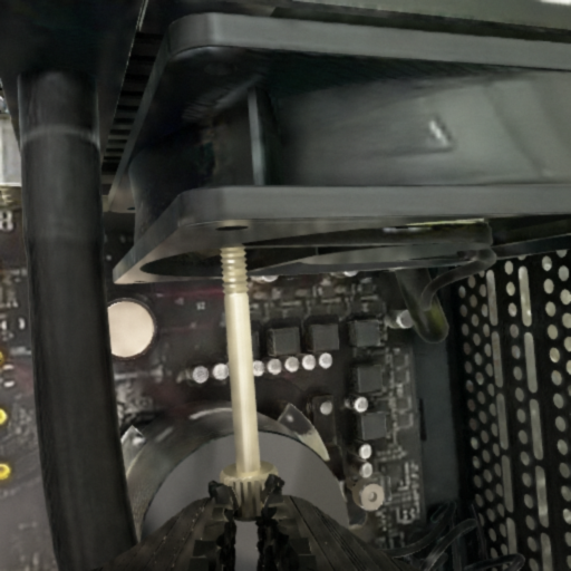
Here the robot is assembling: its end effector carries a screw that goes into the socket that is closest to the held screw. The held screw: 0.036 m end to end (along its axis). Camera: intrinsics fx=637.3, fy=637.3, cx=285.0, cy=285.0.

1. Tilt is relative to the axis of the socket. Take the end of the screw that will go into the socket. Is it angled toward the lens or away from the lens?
Toward the lens
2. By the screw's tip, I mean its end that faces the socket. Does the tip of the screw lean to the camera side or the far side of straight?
It leans to the camera side, by 3°.
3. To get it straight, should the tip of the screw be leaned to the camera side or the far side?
Lean it 3° to the far side.
